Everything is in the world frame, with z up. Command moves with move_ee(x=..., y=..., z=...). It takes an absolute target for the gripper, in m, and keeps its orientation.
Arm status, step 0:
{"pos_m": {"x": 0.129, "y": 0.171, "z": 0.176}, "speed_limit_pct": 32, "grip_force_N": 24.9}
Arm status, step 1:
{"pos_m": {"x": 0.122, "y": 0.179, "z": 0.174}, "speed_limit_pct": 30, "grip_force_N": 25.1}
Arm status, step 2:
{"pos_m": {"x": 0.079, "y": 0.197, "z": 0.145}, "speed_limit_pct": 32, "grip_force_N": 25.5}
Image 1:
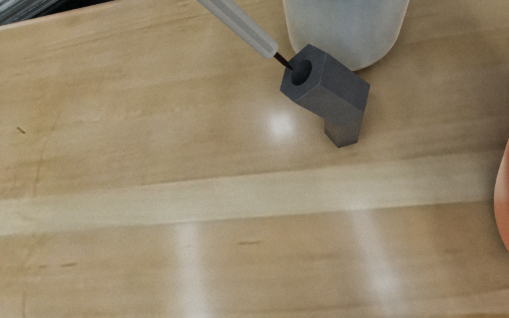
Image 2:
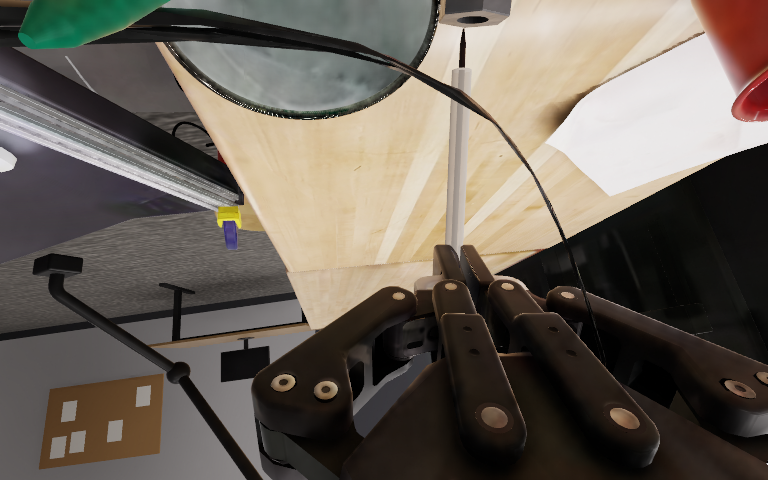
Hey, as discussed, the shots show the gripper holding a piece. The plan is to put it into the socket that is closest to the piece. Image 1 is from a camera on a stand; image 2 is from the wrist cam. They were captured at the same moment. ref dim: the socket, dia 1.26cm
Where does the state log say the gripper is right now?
{"x": 0.079, "y": 0.197, "z": 0.145}
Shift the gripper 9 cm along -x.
move_ee(x=-0.011, y=0.197, z=0.145)
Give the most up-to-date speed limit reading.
32%
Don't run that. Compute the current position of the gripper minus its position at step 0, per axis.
{"x": -0.050, "y": 0.026, "z": -0.031}
